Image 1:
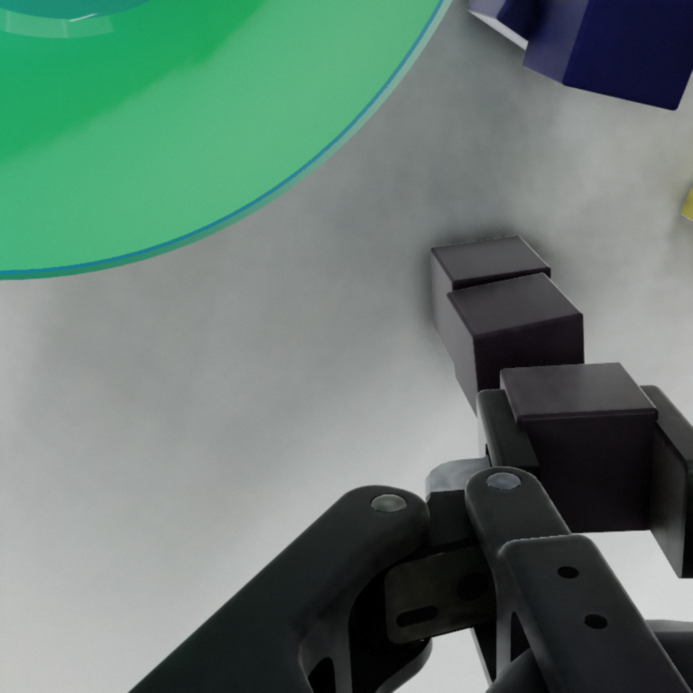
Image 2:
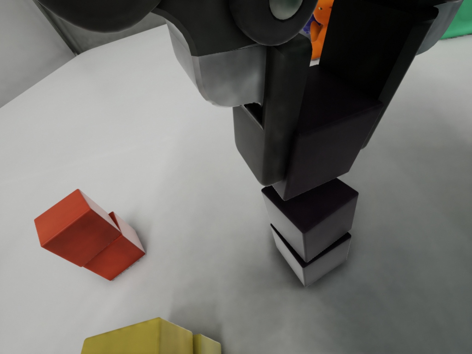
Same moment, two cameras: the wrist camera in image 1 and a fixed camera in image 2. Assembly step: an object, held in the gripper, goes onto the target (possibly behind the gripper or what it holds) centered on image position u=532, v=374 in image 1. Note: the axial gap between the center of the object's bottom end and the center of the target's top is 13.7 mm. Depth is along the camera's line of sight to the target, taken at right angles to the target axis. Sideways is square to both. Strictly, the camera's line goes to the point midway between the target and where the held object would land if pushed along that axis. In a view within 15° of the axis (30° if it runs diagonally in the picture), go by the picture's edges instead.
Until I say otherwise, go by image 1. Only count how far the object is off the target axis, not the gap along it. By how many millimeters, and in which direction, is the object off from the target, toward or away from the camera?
4.0 mm away from the camera

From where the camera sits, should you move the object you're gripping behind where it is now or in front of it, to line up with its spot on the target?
In front

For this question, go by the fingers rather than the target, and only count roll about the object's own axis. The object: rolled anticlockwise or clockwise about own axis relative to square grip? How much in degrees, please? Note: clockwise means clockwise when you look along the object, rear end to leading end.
anticlockwise, 1°

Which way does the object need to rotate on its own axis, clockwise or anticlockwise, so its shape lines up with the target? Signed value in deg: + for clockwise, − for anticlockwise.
-5

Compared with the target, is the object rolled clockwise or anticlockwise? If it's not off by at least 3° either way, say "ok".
clockwise

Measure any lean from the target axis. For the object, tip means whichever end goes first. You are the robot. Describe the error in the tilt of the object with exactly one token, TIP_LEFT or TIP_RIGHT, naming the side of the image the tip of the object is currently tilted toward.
TIP_RIGHT

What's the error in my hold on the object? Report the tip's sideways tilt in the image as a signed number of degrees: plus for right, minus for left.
4°

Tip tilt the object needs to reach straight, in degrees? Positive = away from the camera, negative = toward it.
-13°

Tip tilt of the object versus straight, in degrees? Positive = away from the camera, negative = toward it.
+13°

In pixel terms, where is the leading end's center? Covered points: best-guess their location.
(559, 419)

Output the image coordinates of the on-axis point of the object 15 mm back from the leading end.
(574, 450)

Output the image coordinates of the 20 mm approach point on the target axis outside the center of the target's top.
(564, 421)

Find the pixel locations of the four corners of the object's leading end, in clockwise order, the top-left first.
(499, 367), (621, 360), (617, 469), (501, 474)

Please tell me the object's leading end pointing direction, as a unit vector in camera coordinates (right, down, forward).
[0.05, -0.33, 0.94]

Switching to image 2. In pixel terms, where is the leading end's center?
(294, 161)

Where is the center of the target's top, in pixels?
(306, 190)

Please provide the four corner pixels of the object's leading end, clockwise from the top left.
(244, 150), (302, 129), (349, 172), (283, 202)

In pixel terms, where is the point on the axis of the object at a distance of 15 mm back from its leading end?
(302, 125)

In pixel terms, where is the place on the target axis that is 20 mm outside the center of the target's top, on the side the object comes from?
(303, 150)

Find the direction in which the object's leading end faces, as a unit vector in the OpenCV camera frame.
[0.04, 0.64, 0.77]

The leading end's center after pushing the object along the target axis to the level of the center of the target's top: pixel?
(296, 186)

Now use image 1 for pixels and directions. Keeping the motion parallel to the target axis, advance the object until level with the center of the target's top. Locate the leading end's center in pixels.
(537, 387)
